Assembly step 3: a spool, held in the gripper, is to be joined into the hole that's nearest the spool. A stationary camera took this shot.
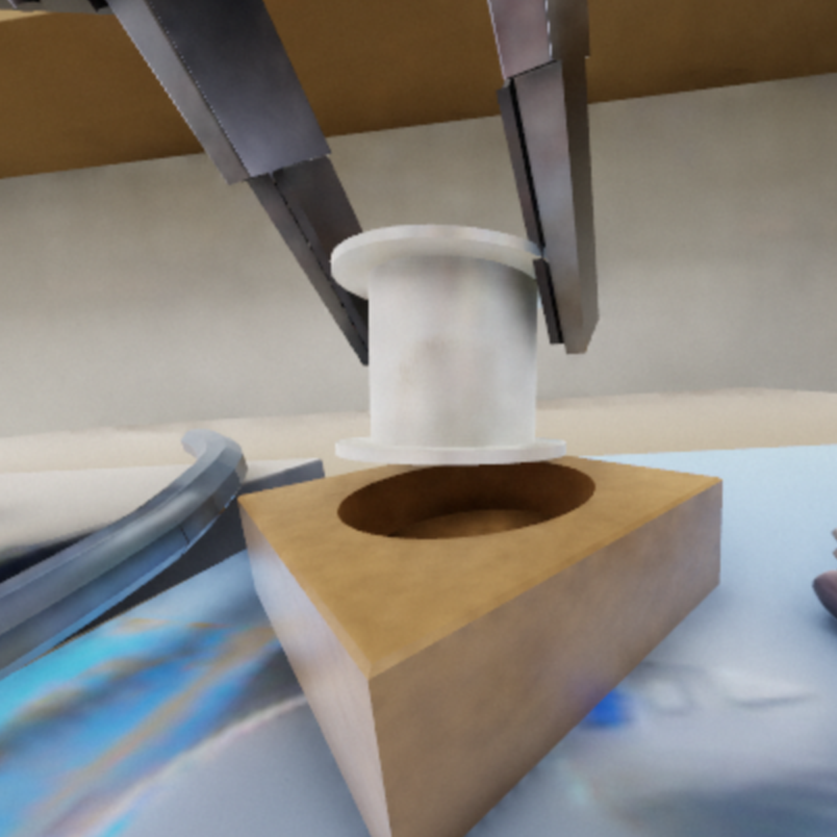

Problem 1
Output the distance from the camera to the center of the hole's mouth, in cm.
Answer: 8.1 cm
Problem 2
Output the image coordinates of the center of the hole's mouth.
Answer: [470, 487]
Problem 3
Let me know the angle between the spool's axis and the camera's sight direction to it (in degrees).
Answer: 85
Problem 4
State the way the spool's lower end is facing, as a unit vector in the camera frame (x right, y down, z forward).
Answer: [-0.01, 1.00, 0.08]
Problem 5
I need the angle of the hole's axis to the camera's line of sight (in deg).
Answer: 74
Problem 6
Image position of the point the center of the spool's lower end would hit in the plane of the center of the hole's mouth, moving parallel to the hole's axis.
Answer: [457, 476]
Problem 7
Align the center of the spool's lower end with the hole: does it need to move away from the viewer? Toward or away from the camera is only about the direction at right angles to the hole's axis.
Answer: No
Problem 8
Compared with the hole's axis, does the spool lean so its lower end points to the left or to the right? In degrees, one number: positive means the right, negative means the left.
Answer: -5
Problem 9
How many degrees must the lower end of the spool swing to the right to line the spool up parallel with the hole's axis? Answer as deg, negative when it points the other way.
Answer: 5
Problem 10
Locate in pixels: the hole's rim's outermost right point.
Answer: [588, 475]
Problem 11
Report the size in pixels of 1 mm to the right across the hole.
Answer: 4.9
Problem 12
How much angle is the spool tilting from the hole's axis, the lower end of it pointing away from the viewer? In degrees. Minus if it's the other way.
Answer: -5
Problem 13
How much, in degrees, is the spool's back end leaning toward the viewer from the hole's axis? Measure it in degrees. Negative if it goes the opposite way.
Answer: -5
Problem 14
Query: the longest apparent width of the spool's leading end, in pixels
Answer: 230
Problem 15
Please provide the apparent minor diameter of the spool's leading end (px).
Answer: 23
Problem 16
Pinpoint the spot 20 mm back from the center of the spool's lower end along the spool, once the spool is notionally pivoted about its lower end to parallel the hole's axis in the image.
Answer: [447, 361]
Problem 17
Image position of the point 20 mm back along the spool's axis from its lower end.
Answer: [455, 361]
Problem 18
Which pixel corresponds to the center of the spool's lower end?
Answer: [455, 450]
